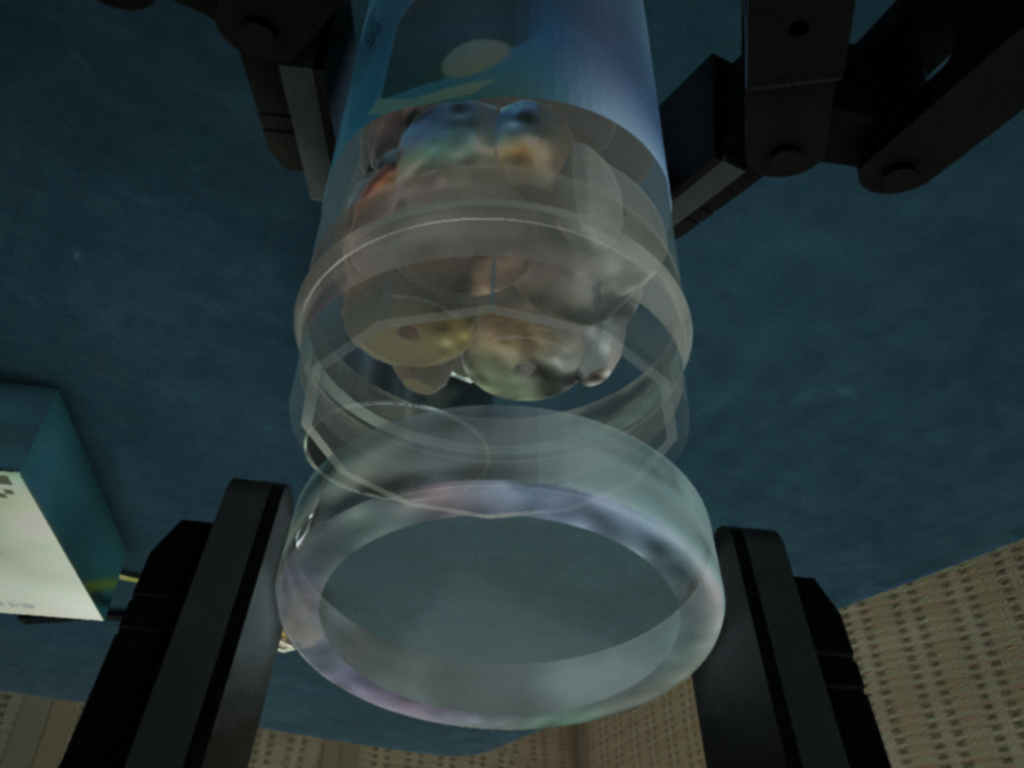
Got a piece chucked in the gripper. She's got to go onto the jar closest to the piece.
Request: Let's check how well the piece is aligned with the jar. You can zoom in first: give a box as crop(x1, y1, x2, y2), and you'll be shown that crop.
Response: crop(230, 140, 850, 760)
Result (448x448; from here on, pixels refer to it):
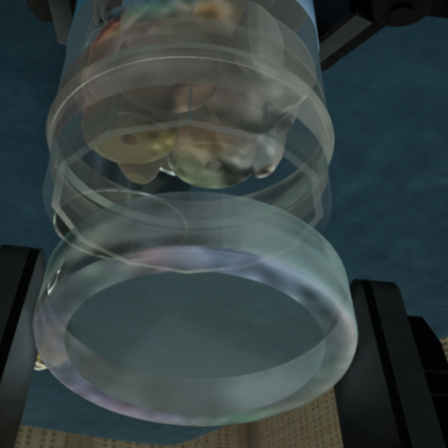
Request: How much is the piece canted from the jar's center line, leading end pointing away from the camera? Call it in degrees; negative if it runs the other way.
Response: 12
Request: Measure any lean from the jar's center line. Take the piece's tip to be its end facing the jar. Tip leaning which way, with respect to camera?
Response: Away from the camera.
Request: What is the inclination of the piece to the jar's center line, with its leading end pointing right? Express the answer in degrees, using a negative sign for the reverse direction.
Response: 1
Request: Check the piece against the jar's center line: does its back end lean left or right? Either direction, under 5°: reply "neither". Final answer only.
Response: neither
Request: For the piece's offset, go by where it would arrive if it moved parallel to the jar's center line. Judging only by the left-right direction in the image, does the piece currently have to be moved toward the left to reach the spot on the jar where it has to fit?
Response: Yes
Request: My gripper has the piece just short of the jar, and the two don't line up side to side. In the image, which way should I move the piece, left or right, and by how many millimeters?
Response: Left, 2.7 mm
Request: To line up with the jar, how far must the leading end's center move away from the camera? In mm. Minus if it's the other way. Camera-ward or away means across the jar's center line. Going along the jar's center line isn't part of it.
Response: -11.7
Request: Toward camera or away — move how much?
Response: 11.7 mm toward the camera.
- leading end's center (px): [196, 300]
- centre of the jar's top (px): [183, 212]
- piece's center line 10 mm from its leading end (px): [194, 348]
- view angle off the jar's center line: 57°
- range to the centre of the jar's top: 10.6 cm
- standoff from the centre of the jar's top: 11.9 mm
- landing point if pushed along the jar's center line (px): [197, 245]
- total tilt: 12°
